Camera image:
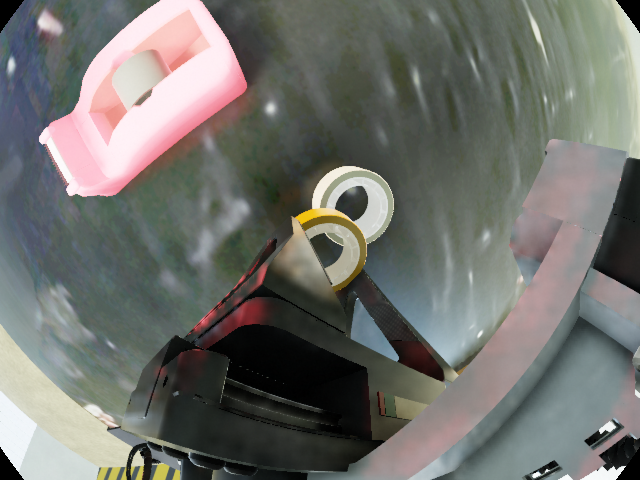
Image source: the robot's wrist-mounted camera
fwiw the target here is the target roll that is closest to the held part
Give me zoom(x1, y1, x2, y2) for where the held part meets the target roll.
zoom(230, 120, 460, 350)
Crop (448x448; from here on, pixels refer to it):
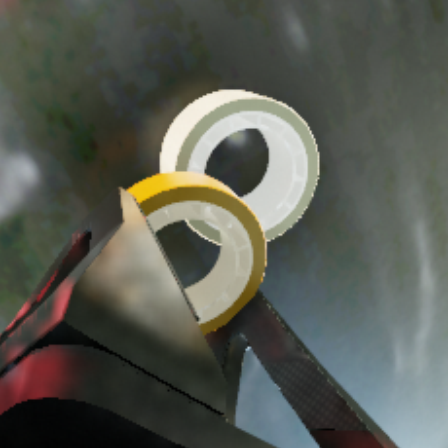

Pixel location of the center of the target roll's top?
(249, 175)

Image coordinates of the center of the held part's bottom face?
(175, 248)

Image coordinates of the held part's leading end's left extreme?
(95, 255)

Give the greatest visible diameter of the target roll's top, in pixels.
156

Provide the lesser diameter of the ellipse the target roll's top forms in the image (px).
141

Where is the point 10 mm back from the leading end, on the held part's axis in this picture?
(184, 264)

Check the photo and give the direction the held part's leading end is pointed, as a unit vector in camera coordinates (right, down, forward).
[-0.22, -0.37, 0.90]

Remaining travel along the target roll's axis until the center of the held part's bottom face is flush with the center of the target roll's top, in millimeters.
1 mm

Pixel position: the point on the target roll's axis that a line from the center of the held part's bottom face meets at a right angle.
(251, 176)

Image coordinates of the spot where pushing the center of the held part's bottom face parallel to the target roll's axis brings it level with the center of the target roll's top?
(175, 246)

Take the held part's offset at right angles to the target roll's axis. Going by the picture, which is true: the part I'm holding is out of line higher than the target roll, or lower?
lower
